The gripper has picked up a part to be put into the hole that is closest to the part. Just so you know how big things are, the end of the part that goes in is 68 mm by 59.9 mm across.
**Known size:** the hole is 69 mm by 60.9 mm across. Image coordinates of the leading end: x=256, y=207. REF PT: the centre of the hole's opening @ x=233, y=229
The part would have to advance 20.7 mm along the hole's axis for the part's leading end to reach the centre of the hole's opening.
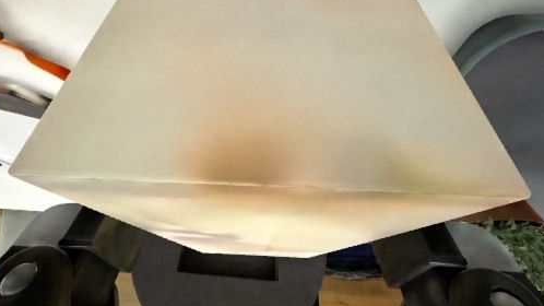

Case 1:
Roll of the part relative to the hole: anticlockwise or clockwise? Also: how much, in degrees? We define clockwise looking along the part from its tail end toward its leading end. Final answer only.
Anticlockwise, 2°
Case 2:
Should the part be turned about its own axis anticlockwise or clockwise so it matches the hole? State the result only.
Clockwise
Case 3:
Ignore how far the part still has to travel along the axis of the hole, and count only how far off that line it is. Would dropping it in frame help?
Yes
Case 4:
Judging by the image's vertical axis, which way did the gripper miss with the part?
Up
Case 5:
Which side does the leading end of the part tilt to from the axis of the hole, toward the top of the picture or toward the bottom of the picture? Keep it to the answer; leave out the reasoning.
Up
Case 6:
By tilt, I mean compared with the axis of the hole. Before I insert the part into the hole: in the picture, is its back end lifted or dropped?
Dropped
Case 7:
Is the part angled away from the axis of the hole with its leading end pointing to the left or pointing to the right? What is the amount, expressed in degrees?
Right, 7°
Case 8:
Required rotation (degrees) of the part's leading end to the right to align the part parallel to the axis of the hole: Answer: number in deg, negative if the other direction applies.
-7
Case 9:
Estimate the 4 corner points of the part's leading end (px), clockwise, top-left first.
x=214, y=166, x=302, y=169, x=308, y=258, x=201, y=252
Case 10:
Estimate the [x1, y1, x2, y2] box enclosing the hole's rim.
[176, 185, 279, 281]
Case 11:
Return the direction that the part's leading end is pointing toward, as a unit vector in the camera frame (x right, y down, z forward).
[0.00, 0.51, 0.86]
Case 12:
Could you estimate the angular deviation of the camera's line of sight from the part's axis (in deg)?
14°
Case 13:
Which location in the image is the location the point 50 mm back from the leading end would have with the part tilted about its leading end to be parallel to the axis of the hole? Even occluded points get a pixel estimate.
x=269, y=178
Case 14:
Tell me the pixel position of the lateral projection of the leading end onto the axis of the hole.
x=235, y=222
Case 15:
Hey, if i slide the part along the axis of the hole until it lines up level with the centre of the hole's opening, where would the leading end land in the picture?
x=253, y=215
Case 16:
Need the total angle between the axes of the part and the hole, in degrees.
7°
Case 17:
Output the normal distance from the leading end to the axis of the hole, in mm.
17.9 mm
